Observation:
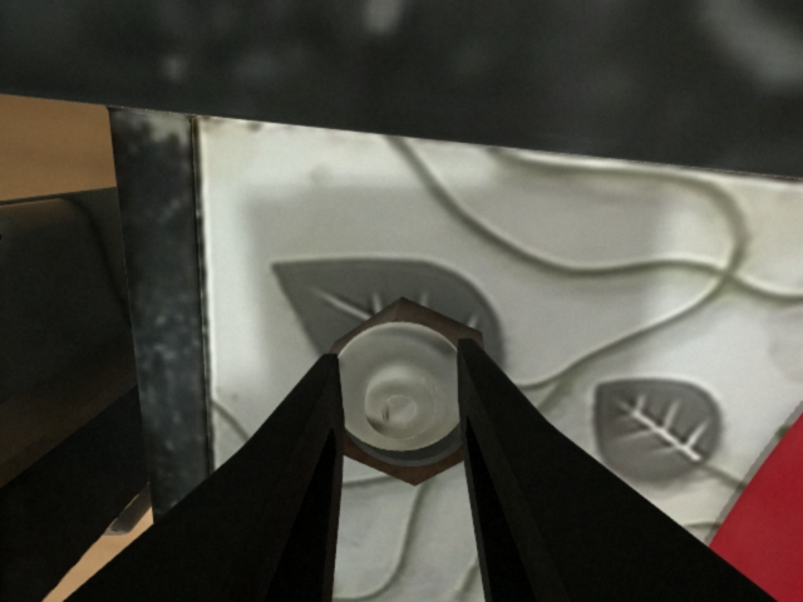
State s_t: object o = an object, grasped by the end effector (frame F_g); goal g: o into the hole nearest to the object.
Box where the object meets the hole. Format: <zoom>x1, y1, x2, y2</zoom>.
<zoom>240, 180, 590, 530</zoom>
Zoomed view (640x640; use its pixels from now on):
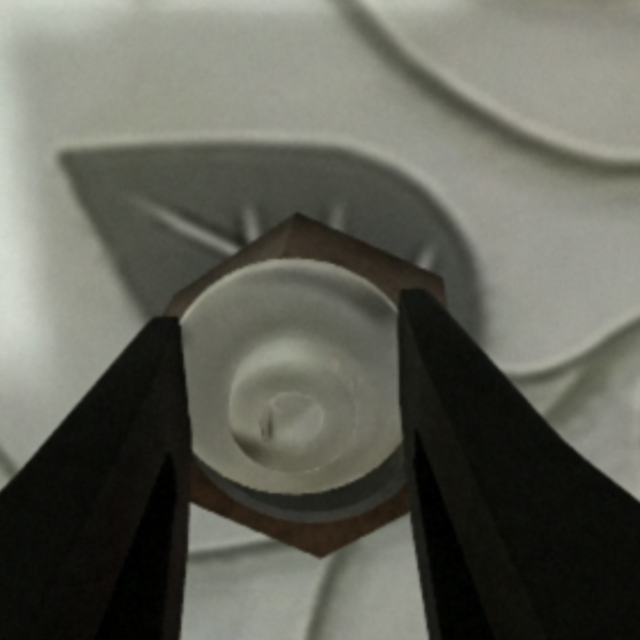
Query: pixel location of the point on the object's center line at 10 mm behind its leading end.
(292, 415)
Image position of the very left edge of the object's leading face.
(169, 351)
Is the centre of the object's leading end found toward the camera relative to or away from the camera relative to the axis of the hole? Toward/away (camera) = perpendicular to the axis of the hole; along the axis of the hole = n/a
toward
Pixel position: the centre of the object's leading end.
(293, 370)
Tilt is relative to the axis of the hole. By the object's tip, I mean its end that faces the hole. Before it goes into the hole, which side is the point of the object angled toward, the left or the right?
It's angled toward the left.
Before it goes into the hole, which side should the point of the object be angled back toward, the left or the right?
It should be angled back toward the right.
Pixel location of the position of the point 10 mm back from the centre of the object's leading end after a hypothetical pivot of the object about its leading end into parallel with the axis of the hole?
(283, 416)
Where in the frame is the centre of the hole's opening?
(302, 419)
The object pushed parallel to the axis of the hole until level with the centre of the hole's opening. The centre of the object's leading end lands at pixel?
(302, 327)
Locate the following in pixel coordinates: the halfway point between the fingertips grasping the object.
(290, 343)
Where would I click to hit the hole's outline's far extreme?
(284, 509)
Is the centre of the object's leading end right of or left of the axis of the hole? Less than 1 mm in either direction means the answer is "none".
left
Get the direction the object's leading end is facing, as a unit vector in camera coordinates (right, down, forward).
[0.01, -0.32, 0.95]
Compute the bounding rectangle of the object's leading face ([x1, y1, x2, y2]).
[169, 254, 417, 476]
